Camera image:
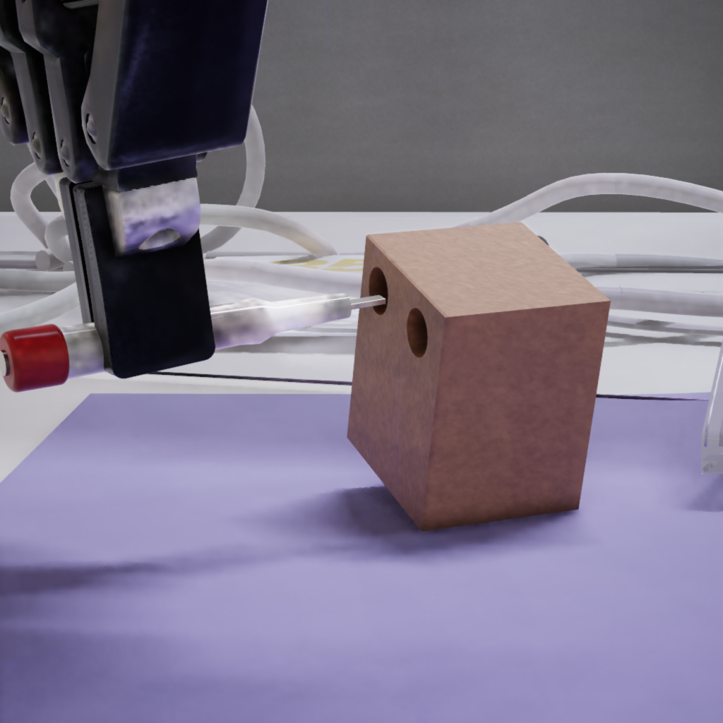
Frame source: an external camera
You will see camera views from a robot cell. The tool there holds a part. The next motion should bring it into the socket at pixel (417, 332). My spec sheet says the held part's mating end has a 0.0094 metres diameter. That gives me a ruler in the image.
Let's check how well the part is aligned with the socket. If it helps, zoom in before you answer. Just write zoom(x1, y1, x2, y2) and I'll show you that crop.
zoom(210, 170, 460, 420)
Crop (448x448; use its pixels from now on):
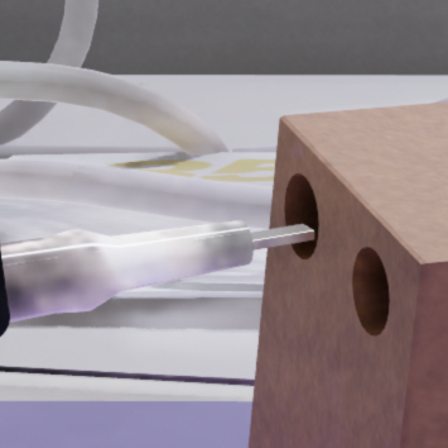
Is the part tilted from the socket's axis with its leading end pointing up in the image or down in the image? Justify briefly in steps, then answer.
Leading end at [309, 231]
30 mm back along its center line: [70, 271]
If it were straight, that would be at [64, 255]
The difference has a component of 17.4 px down in the image
At about 8.93 px/mm, that's 17.4 / 8.93 = 1.9 mm
Its rear end leans asin(1.9 / 30) = 4° that way, so its leading end points up in the image
Answer: Up
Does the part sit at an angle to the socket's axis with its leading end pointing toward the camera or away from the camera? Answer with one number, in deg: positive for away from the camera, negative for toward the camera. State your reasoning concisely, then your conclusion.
If it were straight, the part would be seen about 67° from end-on
It's seen about 65° from end-on
Its rear end leans 67 - 65 = 2° toward the camera, so its leading end points away from the camera
Answer: 2
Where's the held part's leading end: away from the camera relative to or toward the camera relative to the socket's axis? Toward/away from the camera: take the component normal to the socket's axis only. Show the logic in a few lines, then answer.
Leading end at [309, 231], socket at [370, 291]
Gap along the axis ≈ 4.8 mm
Pushed straight in, it lands at [347, 228]
Its miss has a component of 17.2 px away from the camera
Scale that way ≈ 3.47 px/mm
Offset = 17.2 / 3.47 = 5.0 mm
Answer: Away
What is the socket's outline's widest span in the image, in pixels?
90 px
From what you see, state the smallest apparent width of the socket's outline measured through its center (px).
36 px
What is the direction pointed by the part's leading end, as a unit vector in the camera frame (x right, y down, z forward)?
[0.90, -0.16, 0.41]
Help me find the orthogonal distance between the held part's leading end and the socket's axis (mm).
9.0 mm
